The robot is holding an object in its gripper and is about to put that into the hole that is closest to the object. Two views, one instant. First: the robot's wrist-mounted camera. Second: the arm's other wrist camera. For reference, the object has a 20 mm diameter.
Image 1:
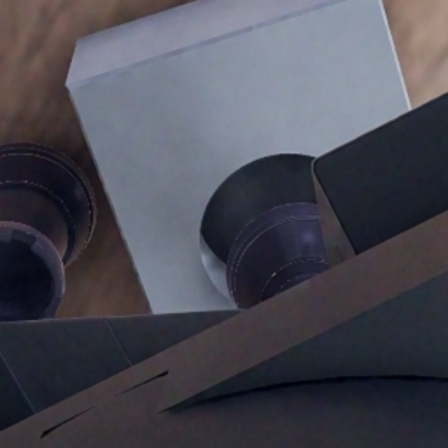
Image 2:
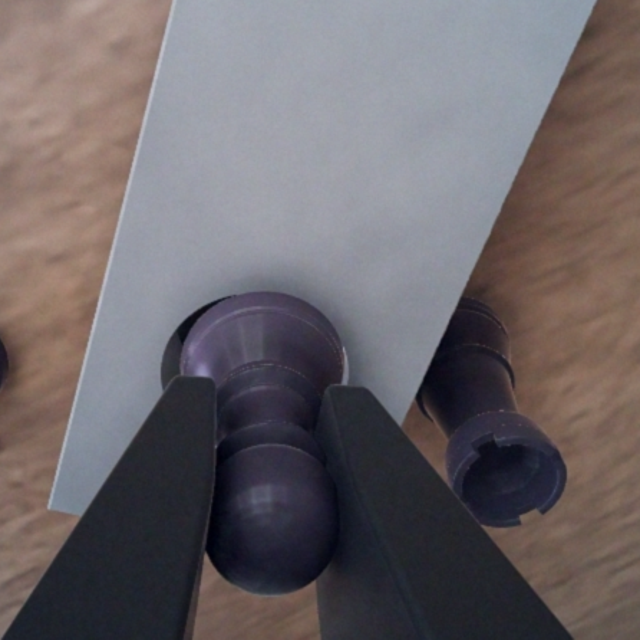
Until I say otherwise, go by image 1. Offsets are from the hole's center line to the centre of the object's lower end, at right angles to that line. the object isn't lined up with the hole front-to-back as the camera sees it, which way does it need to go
forward, toward the camera

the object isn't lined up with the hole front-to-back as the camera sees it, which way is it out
back, away from the camera

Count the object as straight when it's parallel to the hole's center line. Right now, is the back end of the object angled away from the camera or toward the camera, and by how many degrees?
Away from the camera, 3.1 degrees

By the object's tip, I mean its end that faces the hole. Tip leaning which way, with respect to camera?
Toward the camera.

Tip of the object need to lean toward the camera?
No
